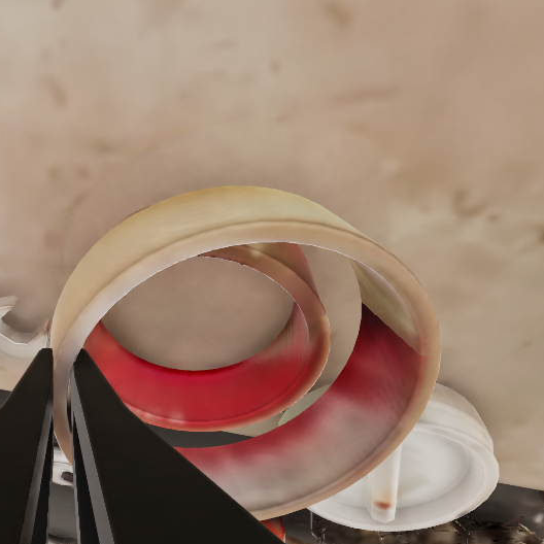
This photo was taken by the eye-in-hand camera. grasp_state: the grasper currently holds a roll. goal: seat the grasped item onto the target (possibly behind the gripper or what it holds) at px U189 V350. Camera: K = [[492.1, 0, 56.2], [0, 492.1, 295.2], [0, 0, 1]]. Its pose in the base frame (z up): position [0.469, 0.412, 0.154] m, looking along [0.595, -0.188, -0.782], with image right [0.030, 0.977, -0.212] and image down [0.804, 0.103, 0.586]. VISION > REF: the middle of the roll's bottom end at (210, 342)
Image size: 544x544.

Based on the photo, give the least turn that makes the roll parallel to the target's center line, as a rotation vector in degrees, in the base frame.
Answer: [12, 8, 0]
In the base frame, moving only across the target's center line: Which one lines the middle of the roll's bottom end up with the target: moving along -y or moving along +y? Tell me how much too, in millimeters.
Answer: -y, 3.2 mm
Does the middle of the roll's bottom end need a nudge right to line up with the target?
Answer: no
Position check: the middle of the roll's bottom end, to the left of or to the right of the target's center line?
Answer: right
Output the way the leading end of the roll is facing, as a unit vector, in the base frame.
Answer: [0.14, -0.21, -0.97]
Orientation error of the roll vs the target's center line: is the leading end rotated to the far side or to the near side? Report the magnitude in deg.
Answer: far side, 6 degrees
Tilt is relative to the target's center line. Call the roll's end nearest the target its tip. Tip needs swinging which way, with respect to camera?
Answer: Toward the camera.
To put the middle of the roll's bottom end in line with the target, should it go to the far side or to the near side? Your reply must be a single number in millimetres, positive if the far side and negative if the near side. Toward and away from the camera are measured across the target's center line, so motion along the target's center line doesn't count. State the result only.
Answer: 17.2
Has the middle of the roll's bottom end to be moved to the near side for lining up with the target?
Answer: no
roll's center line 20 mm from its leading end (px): (234, 392)
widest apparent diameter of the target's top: 266 px
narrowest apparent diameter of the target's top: 191 px
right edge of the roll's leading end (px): (377, 322)
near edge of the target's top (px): (185, 238)
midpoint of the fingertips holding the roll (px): (62, 367)
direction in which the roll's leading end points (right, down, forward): [0.01, -0.48, 0.88]
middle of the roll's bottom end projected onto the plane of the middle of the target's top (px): (208, 305)
